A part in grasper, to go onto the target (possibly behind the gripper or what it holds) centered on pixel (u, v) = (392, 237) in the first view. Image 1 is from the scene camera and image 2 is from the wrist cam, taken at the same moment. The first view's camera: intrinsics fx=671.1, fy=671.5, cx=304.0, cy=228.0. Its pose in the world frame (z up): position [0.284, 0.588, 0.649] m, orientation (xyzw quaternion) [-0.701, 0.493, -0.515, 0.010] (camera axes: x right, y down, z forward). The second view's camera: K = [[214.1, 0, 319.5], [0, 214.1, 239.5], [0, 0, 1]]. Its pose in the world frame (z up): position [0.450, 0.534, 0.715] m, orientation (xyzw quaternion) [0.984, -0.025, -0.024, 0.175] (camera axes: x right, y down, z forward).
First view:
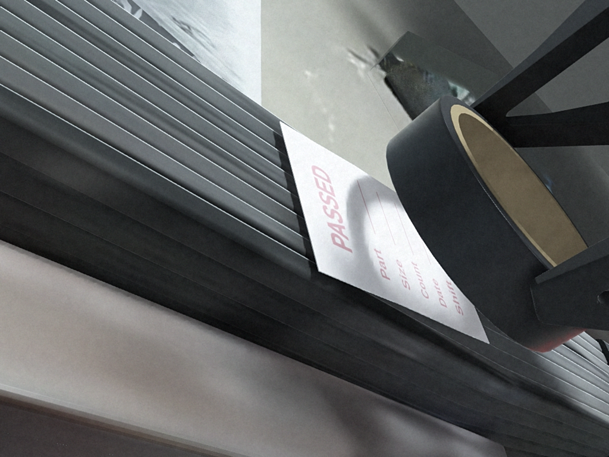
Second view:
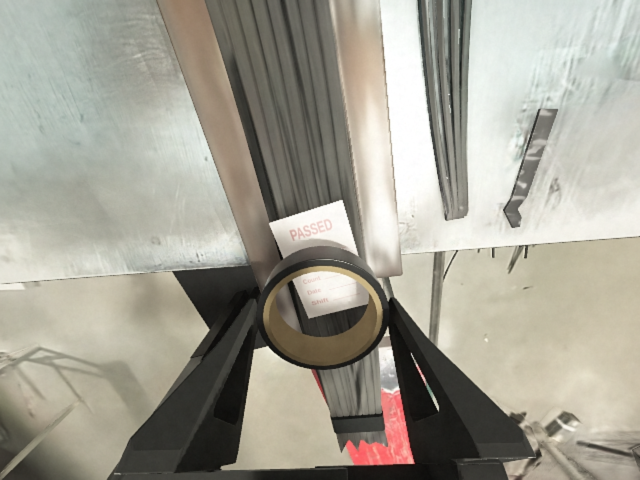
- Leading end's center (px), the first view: (472, 238)
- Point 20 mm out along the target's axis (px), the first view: (442, 205)
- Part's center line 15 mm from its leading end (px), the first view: (510, 212)
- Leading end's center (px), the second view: (322, 299)
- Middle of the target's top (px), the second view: (323, 265)
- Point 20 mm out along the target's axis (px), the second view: (323, 279)
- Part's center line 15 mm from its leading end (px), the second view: (322, 312)
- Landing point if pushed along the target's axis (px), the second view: (322, 285)
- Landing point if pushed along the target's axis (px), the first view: (426, 267)
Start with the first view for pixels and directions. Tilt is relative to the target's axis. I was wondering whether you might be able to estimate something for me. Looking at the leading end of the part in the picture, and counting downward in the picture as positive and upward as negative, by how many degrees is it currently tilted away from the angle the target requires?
+3°
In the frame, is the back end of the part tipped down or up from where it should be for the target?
up
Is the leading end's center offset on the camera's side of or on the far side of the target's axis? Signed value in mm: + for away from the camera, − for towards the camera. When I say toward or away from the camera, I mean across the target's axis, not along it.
10.6
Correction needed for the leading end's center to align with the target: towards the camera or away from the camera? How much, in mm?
10.6 mm towards
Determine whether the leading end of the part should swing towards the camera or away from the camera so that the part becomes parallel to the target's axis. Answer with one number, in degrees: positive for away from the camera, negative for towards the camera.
1
